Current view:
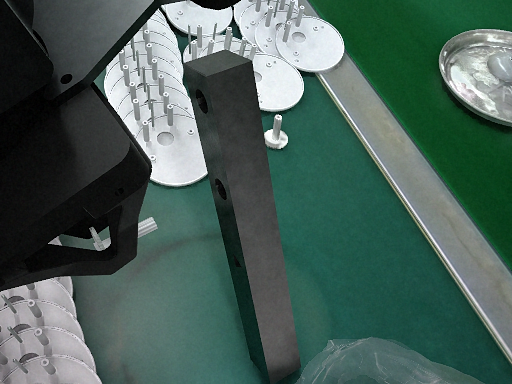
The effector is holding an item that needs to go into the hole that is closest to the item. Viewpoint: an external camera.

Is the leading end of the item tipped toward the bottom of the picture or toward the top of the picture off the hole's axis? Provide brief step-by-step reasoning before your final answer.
Leading end at (154, 222)
20 mm back along its center line: (113, 243)
If it were straight, that would be at (112, 241)
The difference has a component of 2.3 px toward the bottom of the picture
At about 2.3 px/mm, that's 2.3 / 2.3 = 1.0 mm
Its tail end leans asin(1.0 / 20) = 3° that way, so its leading end points toward the top of the picture
Answer: Up

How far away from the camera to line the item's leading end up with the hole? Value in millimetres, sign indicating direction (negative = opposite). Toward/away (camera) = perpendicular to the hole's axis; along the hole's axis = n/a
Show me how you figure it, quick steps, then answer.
Leading end at (154, 222), hole at (220, 189)
Gap along the axis ≈ 35.7 mm
Pushed straight in, it lands at (224, 192)
Its miss has a component of 1.7 px nearer to the camera
Scale that way ≈ 0.65 px/mm
Offset = 1.7 / 0.65 = 2.6 mm
Answer: 2.6
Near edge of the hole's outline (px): (224, 187)
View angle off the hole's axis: 72°
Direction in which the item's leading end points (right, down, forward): [0.84, -0.43, 0.33]
